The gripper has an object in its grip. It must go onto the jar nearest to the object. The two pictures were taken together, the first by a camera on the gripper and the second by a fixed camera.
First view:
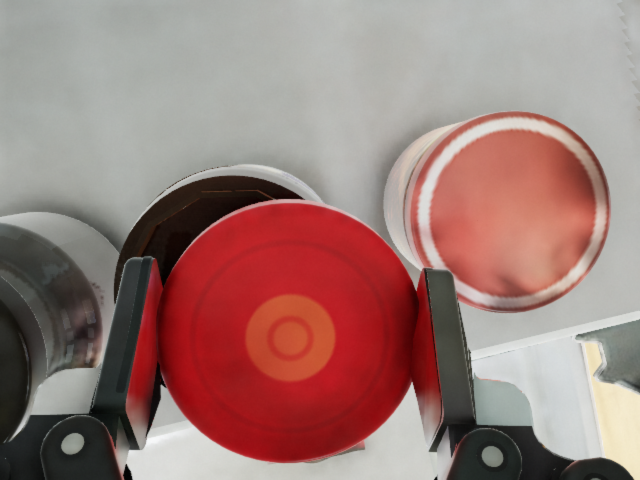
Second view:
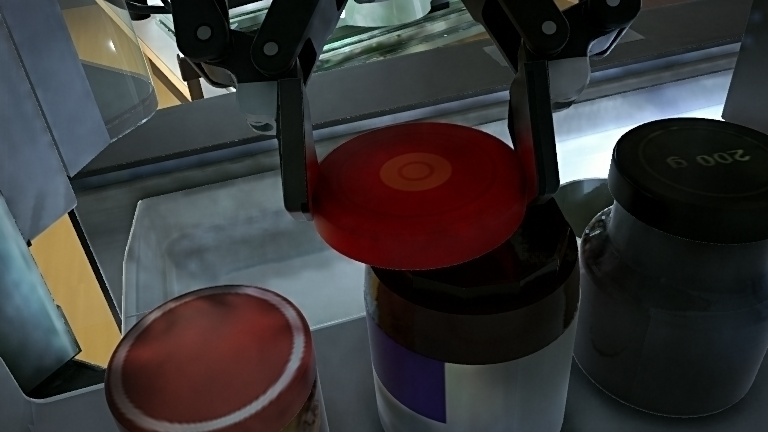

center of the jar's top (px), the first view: (231, 300)
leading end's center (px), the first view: (289, 326)
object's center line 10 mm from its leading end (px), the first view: (290, 337)
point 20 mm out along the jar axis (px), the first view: (223, 318)
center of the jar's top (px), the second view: (470, 222)
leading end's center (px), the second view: (417, 201)
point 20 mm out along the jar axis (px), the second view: (471, 165)
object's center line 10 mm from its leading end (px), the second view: (416, 173)
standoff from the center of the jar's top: 5.1 mm
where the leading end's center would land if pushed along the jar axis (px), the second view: (418, 215)
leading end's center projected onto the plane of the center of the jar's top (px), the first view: (289, 321)

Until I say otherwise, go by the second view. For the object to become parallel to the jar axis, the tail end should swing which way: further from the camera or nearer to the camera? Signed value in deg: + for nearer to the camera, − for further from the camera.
1

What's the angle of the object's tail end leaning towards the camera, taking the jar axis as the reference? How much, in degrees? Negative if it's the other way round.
-1

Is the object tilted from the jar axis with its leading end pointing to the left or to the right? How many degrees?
right, 1°

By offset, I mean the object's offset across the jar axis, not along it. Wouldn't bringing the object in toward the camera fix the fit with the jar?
Yes

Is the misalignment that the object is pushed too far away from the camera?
Yes

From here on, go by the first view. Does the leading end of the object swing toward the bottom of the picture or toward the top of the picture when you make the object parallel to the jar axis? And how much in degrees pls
down, 1°
